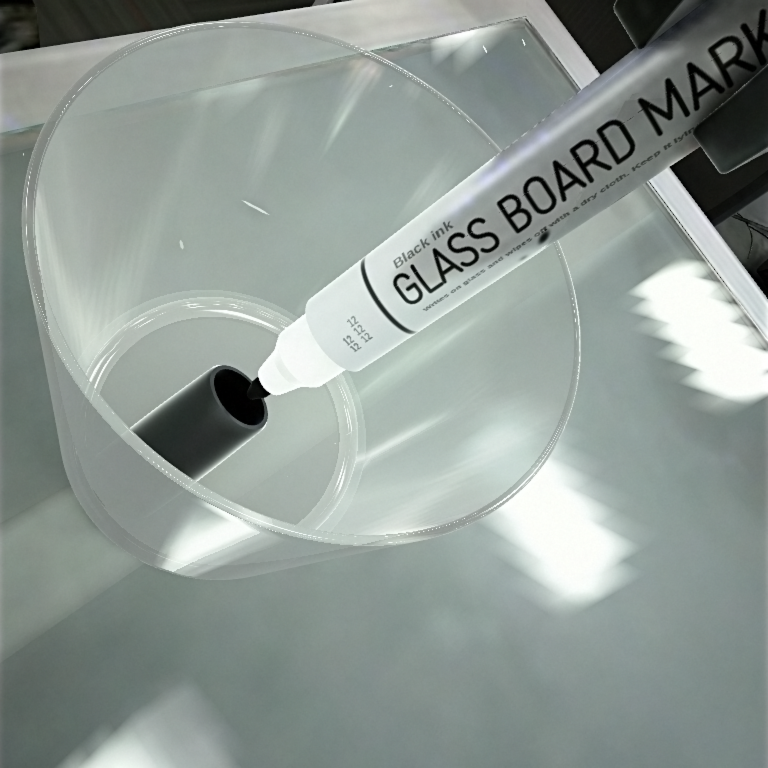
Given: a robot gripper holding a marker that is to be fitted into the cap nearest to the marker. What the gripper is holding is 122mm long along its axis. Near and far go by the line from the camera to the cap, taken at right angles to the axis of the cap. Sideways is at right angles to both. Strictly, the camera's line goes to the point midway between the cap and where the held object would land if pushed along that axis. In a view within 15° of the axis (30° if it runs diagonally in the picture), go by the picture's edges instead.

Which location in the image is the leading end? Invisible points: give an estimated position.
(249, 396)
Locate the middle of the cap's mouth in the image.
(240, 396)
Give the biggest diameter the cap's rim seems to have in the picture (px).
67 px
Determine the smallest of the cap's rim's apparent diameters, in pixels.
36 px
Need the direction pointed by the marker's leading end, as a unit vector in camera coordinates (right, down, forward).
[-0.76, 0.48, 0.45]
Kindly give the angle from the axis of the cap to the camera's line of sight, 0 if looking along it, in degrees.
58 degrees
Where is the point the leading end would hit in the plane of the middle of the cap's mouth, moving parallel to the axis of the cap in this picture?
(239, 403)
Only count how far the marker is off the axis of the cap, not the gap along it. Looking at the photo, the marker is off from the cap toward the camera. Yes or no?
Yes
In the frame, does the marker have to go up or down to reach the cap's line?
It has to go up in the frame.
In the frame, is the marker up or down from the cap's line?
It's down from the line in the frame.
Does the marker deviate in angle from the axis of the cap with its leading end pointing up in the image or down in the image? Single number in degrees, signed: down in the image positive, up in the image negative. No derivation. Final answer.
-1
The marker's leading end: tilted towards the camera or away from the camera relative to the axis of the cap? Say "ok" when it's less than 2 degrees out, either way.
Away
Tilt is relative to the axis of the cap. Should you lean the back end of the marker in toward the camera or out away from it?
away
